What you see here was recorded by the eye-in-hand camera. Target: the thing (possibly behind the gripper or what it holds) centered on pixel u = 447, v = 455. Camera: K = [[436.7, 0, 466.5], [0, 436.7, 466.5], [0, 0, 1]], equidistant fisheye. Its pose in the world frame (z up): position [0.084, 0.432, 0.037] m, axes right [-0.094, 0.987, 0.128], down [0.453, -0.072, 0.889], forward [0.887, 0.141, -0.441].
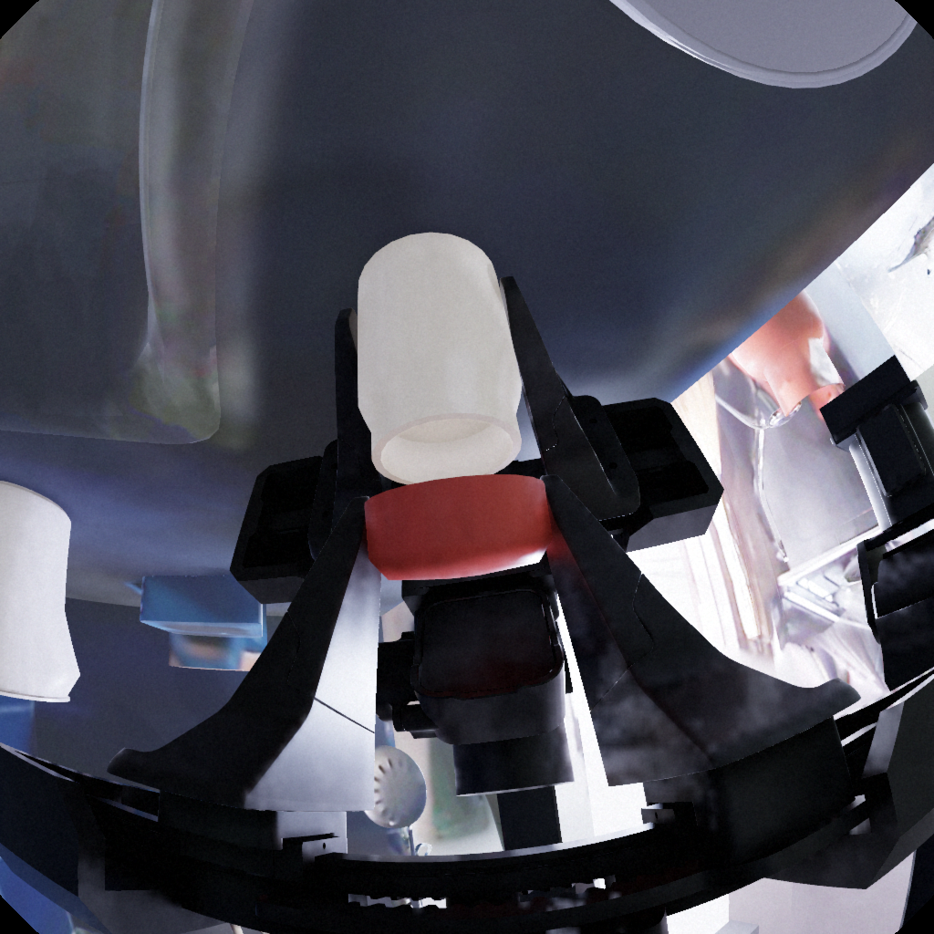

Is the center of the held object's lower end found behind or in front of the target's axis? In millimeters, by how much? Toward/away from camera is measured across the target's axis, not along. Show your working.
Leading end at (454, 499), target at (447, 455)
Gap along the axis ≈ 8.0 mm
Pushed straight on, it lands at (451, 468)
Its miss has a component of 13.0 px away from the viewer
Scale that way ≈ 1.96 px/mm
Offset = 13.0 / 1.96 = 6.6 mm
=> behind, 6.6 mm

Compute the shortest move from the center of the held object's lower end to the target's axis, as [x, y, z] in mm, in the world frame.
[-6.5, -1.2, 0.0]

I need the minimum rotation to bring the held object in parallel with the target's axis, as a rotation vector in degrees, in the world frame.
[1, -11, 0]

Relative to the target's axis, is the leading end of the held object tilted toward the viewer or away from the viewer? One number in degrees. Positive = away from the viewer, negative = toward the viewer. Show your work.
If it were straight, the held object would be seen about 68° from end-on
It's seen about 79° from end-on
Its back end leans 79 - 68 = 11° away from the viewer, so its leading end points toward the viewer
=> -11
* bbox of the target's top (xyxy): [372, 413, 520, 487]
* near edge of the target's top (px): (442, 414)
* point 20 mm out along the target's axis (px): (457, 540)
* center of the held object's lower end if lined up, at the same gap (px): (451, 487)
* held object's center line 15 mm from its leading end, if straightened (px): (463, 561)
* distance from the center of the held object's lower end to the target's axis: 6.7 mm
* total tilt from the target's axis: 11°
